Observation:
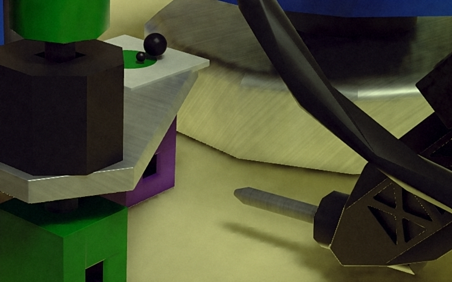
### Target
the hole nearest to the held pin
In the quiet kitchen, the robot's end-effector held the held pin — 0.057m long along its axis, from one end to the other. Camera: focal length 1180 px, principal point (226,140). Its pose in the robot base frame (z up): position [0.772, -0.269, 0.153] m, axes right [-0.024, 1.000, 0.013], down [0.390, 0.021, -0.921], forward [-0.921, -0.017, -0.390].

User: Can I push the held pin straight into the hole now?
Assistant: No. Swing the held pin's back end 4° toward the bottom of the picture, pivoting on its leading end. Move the held pin 1.8 mm toward the bottom of the picture and 3.9 mm to the far side. Then push it straight in.
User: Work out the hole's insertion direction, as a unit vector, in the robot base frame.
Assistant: [-0.61, -0.79, 0.02]
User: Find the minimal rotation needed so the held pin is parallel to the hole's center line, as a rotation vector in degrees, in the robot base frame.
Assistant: [-2, 2, -3]
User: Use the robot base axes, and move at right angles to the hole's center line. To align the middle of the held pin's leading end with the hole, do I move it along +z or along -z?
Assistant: -z
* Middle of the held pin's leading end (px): (234,192)
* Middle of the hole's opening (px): (151,167)
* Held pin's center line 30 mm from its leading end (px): (328,218)
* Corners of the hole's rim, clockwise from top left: (144,160), (158,154), (158,173), (143,180)
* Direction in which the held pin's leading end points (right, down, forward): [-0.81, -0.21, 0.54]
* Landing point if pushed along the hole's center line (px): (145,158)
